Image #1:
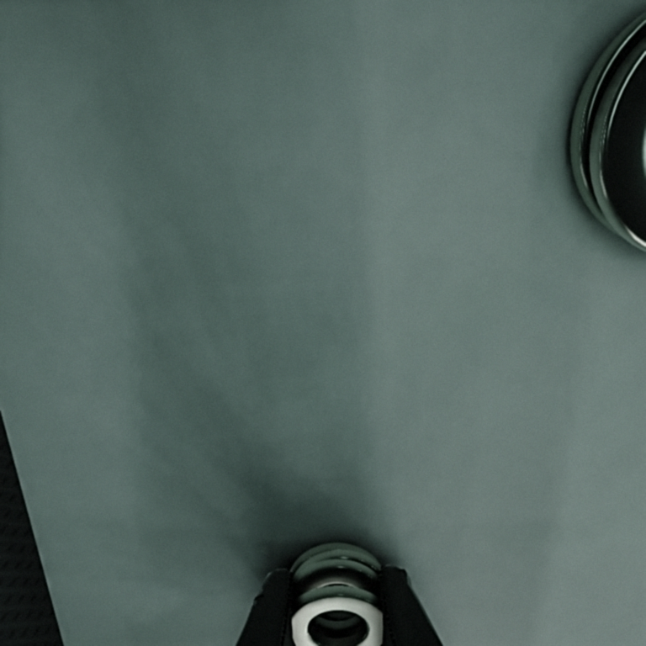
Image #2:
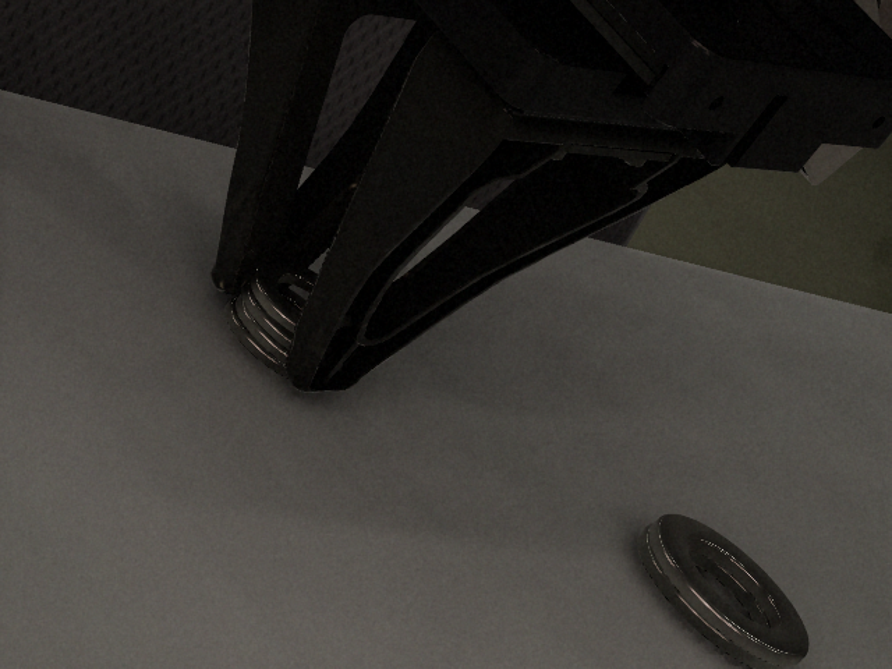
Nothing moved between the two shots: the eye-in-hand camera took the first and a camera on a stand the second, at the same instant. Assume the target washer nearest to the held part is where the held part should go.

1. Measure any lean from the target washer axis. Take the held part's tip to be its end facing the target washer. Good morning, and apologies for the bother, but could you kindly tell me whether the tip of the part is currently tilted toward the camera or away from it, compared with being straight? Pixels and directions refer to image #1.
Toward
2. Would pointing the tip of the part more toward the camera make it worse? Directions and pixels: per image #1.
Yes
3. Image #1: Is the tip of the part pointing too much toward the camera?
Yes
